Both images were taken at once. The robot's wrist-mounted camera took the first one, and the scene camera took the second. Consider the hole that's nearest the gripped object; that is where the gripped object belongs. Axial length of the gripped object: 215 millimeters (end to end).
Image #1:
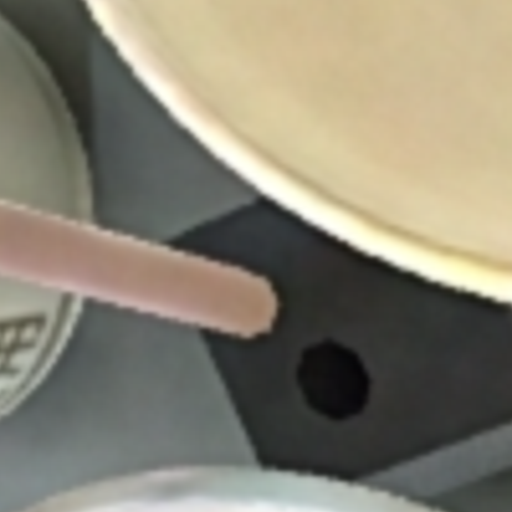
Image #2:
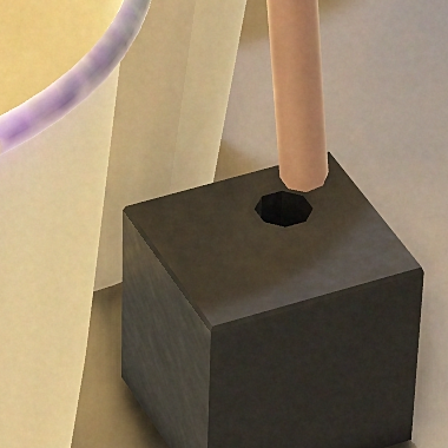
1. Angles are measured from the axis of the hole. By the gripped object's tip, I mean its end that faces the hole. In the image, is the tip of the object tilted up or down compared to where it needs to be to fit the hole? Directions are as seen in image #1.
down
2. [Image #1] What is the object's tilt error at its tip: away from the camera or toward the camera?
The tip is off by 6° away from the camera.
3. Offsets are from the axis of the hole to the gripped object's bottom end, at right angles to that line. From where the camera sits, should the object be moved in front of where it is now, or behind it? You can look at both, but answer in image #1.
in front
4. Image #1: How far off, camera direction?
1 mm too far from the camera.
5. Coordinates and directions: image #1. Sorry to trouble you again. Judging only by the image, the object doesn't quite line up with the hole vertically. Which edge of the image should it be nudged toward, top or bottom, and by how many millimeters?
Bottom, 7 mm
